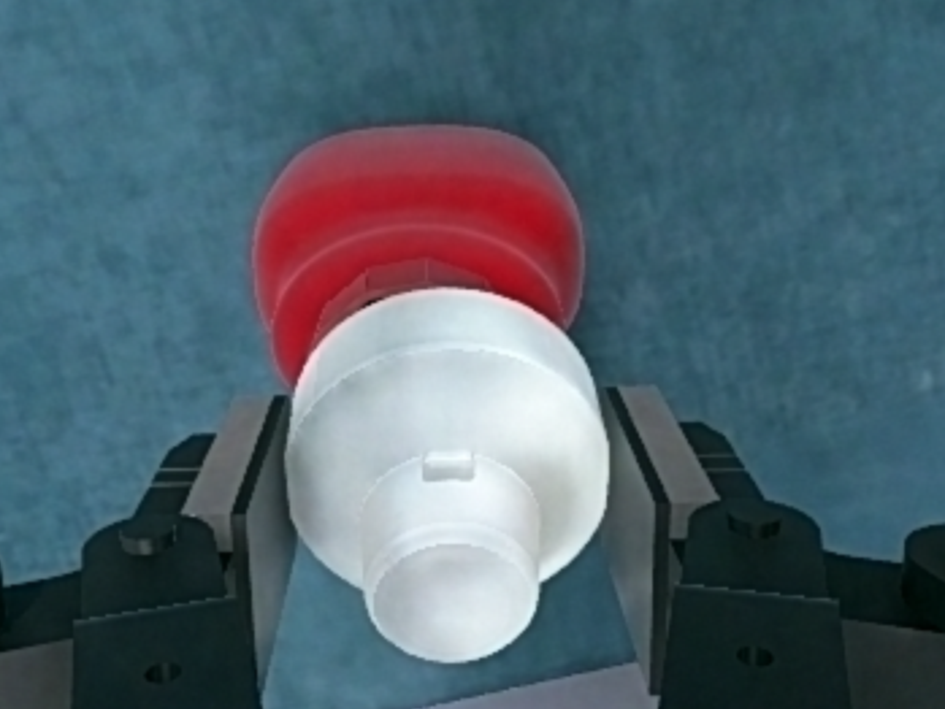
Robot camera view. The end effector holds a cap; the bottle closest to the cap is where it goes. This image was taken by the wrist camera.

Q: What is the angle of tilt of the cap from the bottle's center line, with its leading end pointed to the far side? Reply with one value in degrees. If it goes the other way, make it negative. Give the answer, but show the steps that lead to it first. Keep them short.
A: If it were straight, the cap would be seen about 23° from end-on
It's seen about 35° from end-on
Its rear end leans 35 - 23 = 12° to the far side, so its leading end points to the near side
So: -12
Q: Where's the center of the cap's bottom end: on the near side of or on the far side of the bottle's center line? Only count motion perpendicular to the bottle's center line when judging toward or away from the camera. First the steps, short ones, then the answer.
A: Leading end at (445, 419), bottle at (418, 394)
Gap along the axis ≈ 17.3 mm
Pushed straight on, it lands at (443, 374)
Its miss has a component of 19.6 px to the near side
Scale that way ≈ 6.22 px/mm
Offset = 19.6 / 6.22 = 3.2 mm
So: Near side
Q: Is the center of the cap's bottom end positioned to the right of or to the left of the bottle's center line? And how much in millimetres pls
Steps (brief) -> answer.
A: Leading end at (445, 419), bottle at (418, 394)
Gap along the axis ≈ 17.3 mm
Pushed straight on, it lands at (443, 374)
Its miss has a component of 25.0 px right
Scale that way ≈ 6.64 px/mm
Offset = 25.0 / 6.64 = 3.8 mm
So: 3.8 mm right
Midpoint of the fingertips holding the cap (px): (447, 477)
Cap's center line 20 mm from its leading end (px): (448, 514)
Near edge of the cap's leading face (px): (443, 285)
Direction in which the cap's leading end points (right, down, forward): [-0.02, -0.48, 0.88]
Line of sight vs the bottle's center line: 21 degrees
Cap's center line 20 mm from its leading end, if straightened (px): (448, 483)
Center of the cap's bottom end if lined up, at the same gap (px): (418, 441)
